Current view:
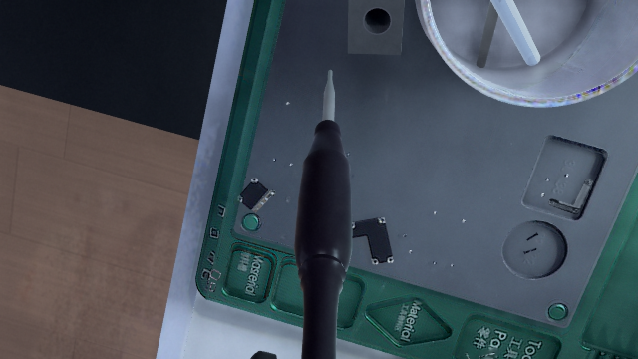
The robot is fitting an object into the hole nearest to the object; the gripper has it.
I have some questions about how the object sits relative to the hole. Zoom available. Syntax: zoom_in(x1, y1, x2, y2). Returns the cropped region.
zoom_in(220, 0, 410, 190)
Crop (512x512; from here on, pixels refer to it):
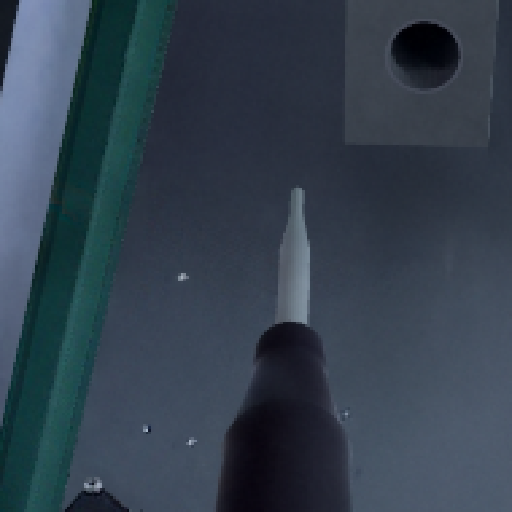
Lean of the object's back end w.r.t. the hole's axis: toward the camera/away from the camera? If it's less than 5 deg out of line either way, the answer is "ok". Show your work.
If it were straight, the object would be seen about 27° from end-on
It's seen about 28° from end-on
Its back end leans 28 - 27 = 1° away from the camera, so its leading end points toward the camera
Final answer: ok
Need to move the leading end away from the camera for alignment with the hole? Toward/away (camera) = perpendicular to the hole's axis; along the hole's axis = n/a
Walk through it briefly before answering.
Leading end at (297, 188), hole at (424, 56)
Gap along the axis ≈ 11.0 mm
Pushed straight in, it lands at (306, 148)
Its miss has a component of 109.6 px away from the camera
Scale that way ≈ 7.71 px/mm
Offset = 109.6 / 7.71 = 14.2 mm
Final answer: No
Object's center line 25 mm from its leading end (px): (292, 298)
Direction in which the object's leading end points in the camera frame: [0.03, -0.62, 0.78]
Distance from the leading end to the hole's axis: 18.7 mm
